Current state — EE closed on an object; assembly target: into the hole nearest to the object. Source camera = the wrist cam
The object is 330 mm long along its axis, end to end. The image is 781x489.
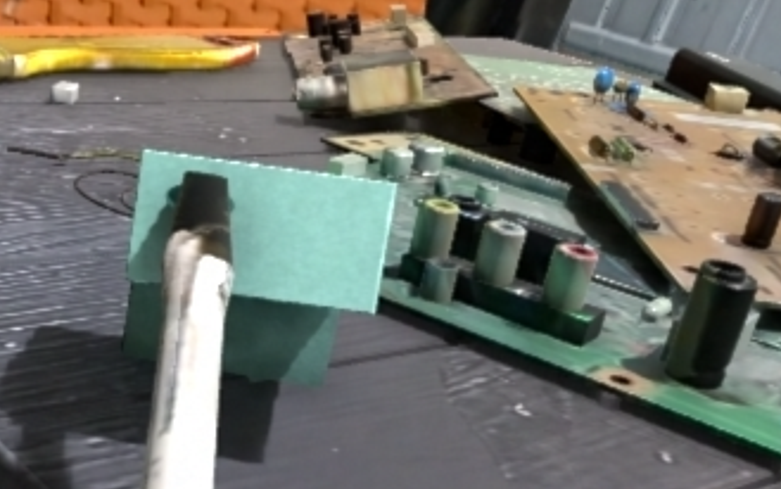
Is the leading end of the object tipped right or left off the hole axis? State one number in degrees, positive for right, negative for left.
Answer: 3
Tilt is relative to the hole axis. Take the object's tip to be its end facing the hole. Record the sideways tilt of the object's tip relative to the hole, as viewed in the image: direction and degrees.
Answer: Right, 3°
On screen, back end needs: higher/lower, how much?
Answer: Higher, 28°
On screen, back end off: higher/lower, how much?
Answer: Lower, 28°
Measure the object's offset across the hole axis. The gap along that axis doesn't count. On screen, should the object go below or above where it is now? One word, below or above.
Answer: below
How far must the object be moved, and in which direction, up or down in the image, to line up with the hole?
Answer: 4 mm down
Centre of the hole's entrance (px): (199, 201)
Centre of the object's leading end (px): (206, 175)
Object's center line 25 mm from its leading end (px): (197, 272)
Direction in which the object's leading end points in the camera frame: [0.11, -0.61, 0.79]
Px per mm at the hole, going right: 7.2
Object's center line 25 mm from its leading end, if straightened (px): (208, 175)
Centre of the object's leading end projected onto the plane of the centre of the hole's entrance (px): (206, 175)
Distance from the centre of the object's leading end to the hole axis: 4 mm
